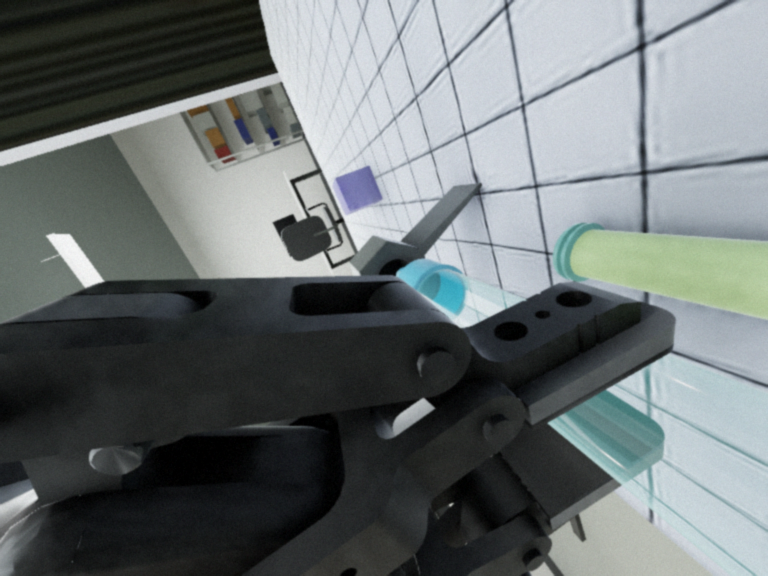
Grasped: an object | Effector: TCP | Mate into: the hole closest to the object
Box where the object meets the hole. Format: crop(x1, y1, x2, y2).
crop(340, 160, 480, 300)
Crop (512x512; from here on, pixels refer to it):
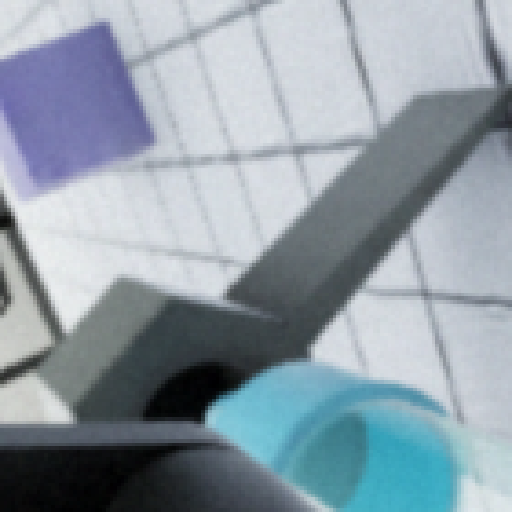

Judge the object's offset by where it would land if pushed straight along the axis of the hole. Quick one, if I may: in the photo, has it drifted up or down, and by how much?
Up, 3.3 mm

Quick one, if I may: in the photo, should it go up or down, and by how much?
Down, 3.3 mm

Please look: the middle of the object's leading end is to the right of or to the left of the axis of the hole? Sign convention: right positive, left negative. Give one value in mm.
2.9

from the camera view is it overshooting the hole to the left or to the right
to the right
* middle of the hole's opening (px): (209, 435)
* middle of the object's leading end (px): (232, 421)
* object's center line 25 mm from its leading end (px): (294, 458)
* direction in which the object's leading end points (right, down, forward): [-0.33, -0.27, 0.90]
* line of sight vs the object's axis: 27 deg
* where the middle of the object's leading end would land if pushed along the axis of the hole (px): (224, 416)
